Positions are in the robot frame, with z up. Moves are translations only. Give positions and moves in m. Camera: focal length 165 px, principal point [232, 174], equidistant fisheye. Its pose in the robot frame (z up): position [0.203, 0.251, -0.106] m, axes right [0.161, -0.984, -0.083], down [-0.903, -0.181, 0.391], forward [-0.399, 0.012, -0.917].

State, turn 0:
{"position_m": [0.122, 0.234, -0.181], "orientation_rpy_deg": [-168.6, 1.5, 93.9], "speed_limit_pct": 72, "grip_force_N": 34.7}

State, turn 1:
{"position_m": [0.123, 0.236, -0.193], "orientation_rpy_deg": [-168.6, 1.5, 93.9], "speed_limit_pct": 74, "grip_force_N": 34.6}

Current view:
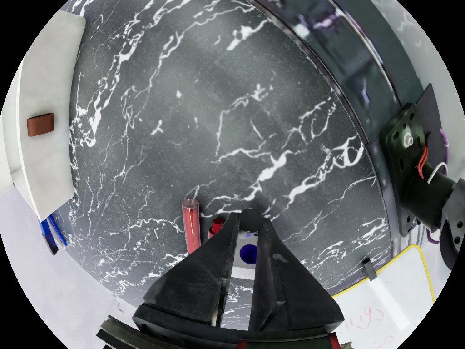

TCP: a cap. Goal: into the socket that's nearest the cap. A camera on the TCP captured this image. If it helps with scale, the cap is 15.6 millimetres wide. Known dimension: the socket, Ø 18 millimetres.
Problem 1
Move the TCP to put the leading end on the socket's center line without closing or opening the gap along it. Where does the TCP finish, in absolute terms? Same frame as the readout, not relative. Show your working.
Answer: Now at [0.123, 0.236, -0.193]
Move by [-0.002, -0.011, 0.010]
x: 0.123 - 0.002 = 0.121
y: 0.236 - 0.011 = 0.225
z: -0.193 + 0.010 = -0.183
Answer: [0.121, 0.225, -0.183]
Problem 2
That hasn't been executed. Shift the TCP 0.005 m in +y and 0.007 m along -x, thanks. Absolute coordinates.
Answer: [0.116, 0.241, -0.193]
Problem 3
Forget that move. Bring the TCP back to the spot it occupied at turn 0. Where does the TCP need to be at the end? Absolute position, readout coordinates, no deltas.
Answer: [0.122, 0.234, -0.181]
